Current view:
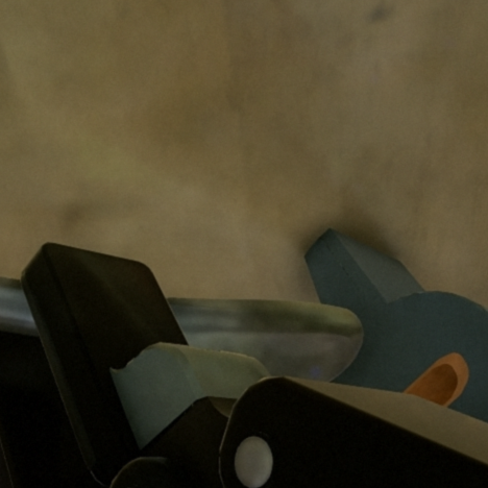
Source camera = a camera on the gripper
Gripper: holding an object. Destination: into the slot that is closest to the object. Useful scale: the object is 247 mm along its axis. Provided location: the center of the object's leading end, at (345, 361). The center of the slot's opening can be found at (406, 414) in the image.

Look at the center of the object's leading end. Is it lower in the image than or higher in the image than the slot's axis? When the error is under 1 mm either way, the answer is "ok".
higher
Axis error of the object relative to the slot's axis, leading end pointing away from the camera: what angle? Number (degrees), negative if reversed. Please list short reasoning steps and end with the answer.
If it were straight, the object would be seen about 47° from end-on
It's seen about 38° from end-on
Its back end leans 47 - 38 = 9° towards the camera, so its leading end points away from the camera
Answer: 9
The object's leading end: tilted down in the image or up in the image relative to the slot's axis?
up
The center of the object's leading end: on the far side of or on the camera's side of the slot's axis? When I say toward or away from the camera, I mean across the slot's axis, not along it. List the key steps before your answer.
Leading end at (345, 361), slot at (406, 414)
Gap along the axis ≈ 12.2 mm
Pushed straight in, it lands at (384, 375)
Its miss has a component of 33.7 px away from the camera
Scale that way ≈ 3.52 px/mm
Offset = 33.7 / 3.52 = 9.6 mm
Answer: far side
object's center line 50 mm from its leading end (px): (170, 332)
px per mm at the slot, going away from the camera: 3.7
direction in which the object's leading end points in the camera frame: [0.75, 0.20, 0.63]
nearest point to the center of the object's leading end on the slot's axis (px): (366, 401)
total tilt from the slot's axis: 12°
